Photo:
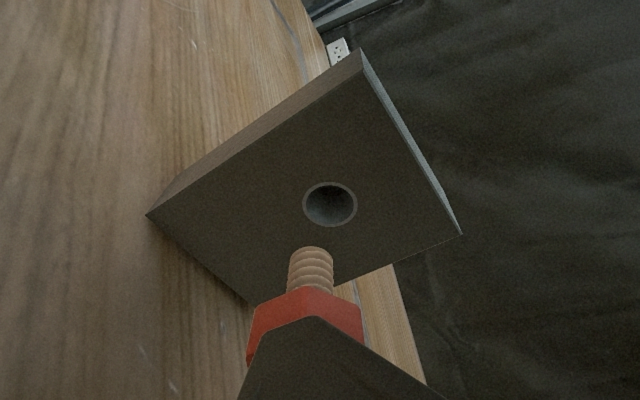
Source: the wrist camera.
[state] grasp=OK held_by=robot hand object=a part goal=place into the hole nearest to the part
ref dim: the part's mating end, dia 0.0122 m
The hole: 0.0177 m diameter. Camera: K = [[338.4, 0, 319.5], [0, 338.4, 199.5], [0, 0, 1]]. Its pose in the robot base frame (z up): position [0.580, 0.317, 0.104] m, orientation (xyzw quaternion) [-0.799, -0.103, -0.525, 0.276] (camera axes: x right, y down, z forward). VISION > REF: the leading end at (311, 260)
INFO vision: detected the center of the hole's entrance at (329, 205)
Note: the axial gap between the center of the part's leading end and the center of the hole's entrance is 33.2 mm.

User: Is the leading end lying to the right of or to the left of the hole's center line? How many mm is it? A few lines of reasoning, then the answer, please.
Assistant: Leading end at (311, 260), hole at (329, 205)
Gap along the axis ≈ 33.2 mm
Pushed straight in, it lands at (318, 194)
Its miss has a component of 12.0 px to the left
Scale that way ≈ 2.72 px/mm
Offset = 12.0 / 2.72 = 4.4 mm
=> left, 4.4 mm

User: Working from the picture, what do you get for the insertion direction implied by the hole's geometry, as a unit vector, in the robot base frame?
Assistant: [0.40, 0.91, 0.00]

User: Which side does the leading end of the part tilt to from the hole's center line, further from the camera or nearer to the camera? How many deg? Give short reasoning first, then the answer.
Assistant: If it were straight, the part would be seen about 45° from end-on
It's seen about 42° from end-on
Its back end leans 45 - 42 = 3° nearer to the camera, so its leading end points further from the camera
=> further, 3°

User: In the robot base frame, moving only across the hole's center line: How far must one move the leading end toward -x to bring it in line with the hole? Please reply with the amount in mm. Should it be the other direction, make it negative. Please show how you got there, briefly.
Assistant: Move to the right ≈ 4.4 mm, along [0.46, -0.20, 0.87]
Move further from the camera ≈ 4.3 mm, along [0.79, -0.35, -0.50]
x: 4.4 × 0.46 + 4.3 × 0.79 = 5.4 mm
=> -5.4

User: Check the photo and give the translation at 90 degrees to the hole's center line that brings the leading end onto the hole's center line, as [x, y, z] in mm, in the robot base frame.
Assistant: [5.4, -2.4, 1.7]

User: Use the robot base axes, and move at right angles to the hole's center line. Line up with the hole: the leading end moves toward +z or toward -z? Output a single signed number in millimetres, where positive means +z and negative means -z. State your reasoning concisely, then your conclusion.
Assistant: Move to the right ≈ 4.4 mm, along [0.46, -0.20, 0.87]
Move further from the camera ≈ 4.3 mm, along [0.79, -0.35, -0.50]
z: 4.4 × 0.87 + 4.3 × -0.5 = 1.7 mm
=> 1.7

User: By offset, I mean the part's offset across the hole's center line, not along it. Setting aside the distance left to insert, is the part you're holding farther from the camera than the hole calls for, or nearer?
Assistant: Nearer

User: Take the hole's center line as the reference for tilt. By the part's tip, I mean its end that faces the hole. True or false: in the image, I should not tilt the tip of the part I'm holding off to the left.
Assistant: True

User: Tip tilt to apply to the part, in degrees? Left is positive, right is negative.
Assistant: -3°
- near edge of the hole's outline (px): (331, 185)
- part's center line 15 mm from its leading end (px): (309, 302)
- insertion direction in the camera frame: [0.06, -0.57, 0.82]
